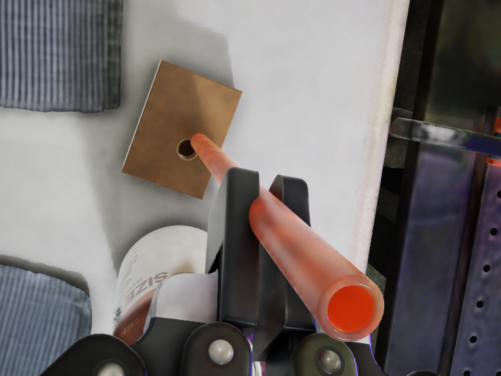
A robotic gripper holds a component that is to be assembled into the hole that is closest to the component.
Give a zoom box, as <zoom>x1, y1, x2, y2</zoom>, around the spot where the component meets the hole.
<zoom>140, 90, 240, 190</zoom>
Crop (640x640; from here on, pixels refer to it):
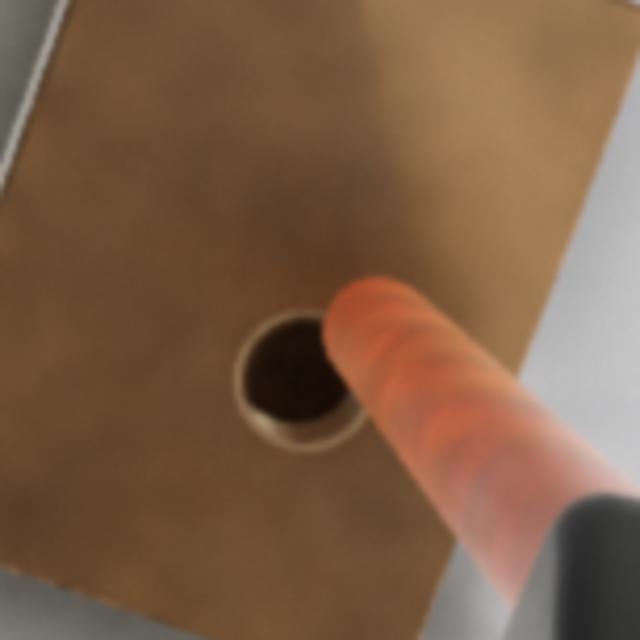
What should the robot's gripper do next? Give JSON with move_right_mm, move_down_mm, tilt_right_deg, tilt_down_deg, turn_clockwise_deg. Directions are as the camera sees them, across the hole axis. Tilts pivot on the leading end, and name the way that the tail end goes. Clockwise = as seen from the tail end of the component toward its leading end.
{"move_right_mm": -5.0, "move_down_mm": 4.8, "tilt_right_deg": 1, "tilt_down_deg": 1, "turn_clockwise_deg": 0}
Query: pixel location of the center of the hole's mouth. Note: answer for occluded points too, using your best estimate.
(305, 381)
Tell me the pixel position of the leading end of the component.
(378, 332)
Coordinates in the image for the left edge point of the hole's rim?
(242, 382)
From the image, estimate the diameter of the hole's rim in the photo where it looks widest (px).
127
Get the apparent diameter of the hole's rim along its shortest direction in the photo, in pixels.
124
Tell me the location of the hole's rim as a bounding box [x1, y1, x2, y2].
[242, 318, 369, 443]
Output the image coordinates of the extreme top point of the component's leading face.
(377, 276)
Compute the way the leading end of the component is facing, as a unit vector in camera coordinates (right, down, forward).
[-0.17, -0.17, 0.97]
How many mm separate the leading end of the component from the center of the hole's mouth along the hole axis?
Hard to tell from nearly end-on: about 0 to 25 mm. A look from the side would help.
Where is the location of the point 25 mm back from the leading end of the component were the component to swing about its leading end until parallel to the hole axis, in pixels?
(411, 372)
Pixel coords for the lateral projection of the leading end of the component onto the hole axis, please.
(314, 395)
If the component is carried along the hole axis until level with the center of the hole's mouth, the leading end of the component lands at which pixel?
(368, 319)
